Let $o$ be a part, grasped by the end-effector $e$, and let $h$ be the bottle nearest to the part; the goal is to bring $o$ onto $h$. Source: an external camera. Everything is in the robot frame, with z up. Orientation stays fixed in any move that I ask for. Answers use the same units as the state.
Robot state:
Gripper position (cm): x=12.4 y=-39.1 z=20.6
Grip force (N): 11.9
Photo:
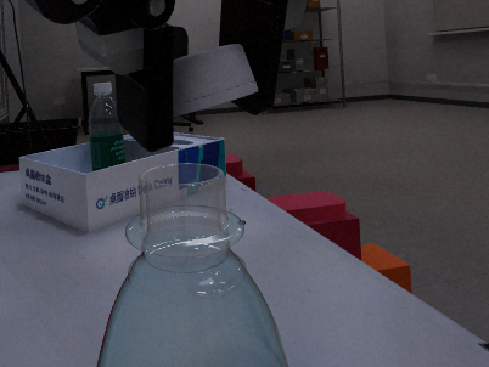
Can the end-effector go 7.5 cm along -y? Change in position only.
x=0.0 y=-7.5 z=0.0
